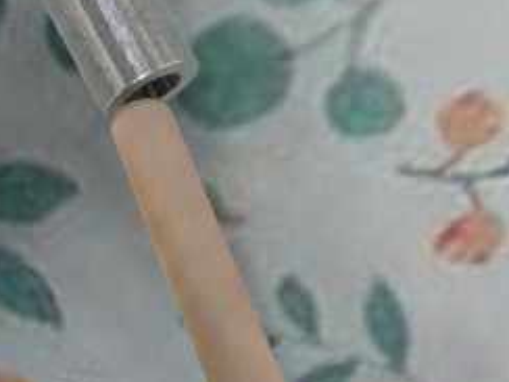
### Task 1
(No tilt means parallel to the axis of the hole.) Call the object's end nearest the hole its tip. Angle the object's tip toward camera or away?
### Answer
toward
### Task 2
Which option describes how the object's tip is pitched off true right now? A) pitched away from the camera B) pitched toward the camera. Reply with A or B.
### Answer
A
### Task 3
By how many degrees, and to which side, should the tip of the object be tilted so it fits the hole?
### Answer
6° to the left
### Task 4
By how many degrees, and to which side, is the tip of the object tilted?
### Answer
6° to the right
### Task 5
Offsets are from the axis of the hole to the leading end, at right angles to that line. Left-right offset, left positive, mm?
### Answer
5.8 mm
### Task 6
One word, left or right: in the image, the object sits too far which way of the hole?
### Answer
left
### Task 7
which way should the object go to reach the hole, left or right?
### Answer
right
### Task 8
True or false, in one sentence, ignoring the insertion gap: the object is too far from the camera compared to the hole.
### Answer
False, it is not too far from the camera.
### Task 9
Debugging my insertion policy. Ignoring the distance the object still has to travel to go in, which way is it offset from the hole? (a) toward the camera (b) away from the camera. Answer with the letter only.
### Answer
a
